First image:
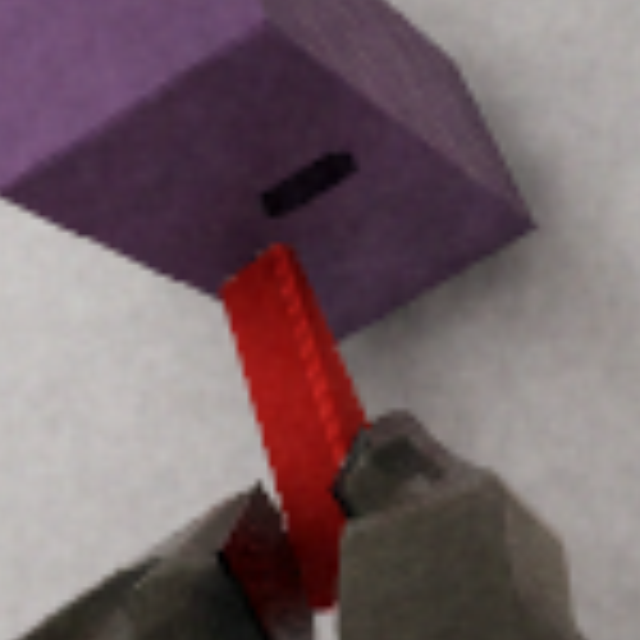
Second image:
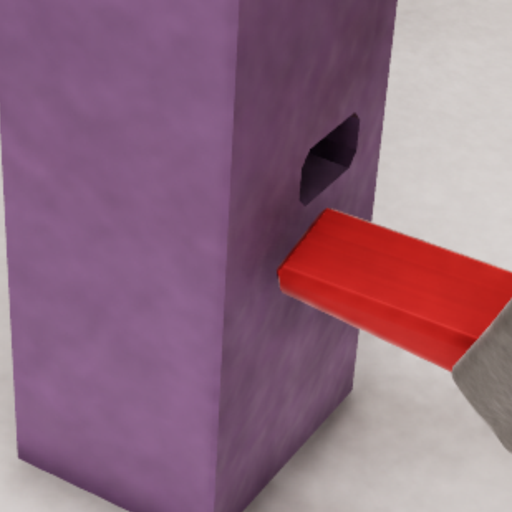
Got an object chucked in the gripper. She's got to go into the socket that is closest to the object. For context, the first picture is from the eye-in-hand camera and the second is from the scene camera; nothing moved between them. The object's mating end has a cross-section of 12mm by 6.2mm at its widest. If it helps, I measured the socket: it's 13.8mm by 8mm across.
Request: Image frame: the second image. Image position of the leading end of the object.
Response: (298,245)
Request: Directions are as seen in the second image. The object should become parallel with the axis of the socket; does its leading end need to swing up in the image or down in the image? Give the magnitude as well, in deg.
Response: Down, 1°
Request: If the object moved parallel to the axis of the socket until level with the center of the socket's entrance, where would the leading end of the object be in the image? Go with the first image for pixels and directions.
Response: (246,242)
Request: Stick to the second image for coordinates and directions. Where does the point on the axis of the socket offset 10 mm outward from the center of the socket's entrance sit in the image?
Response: (404,187)
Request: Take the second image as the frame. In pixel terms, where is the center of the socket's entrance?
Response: (330,159)
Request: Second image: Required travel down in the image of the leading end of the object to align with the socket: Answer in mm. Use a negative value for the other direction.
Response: -10.8
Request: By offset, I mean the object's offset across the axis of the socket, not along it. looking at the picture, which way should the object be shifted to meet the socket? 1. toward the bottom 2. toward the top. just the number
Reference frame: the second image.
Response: 2
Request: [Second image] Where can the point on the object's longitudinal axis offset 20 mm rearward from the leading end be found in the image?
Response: (453,310)
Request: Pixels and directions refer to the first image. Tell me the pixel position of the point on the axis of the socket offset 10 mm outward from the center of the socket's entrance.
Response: (336,254)
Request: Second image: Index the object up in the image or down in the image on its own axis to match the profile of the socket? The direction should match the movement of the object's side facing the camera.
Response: Up
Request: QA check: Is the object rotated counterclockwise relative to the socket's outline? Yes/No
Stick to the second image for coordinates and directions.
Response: Yes
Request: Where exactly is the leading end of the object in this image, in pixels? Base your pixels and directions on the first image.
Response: (253,263)
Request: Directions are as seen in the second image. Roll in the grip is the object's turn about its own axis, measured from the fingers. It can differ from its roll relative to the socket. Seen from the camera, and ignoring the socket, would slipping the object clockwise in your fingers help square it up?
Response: Yes
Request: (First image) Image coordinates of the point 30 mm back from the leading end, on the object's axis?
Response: (335,490)
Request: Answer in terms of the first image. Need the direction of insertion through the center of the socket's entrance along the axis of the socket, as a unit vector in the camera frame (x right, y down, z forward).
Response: [-0.34, -0.75, 0.57]
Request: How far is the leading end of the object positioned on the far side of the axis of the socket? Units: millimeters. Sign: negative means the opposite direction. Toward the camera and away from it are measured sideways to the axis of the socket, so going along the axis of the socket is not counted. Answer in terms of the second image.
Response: -6.7
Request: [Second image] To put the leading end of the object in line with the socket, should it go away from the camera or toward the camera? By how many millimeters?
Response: Away, 6.7 mm
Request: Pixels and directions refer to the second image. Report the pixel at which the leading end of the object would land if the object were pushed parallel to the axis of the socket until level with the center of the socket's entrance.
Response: (275,236)
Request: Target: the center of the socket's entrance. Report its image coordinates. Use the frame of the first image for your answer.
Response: (307,184)
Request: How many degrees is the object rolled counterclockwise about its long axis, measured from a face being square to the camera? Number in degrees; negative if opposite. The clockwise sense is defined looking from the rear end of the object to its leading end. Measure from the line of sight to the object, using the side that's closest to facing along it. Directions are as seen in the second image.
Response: -34
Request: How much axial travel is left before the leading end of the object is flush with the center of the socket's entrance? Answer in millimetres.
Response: 3.1 mm
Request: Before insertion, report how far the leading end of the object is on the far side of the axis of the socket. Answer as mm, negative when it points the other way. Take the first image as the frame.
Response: +8.3
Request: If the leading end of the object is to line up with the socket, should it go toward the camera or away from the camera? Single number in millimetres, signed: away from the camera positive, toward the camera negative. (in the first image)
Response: -8.3
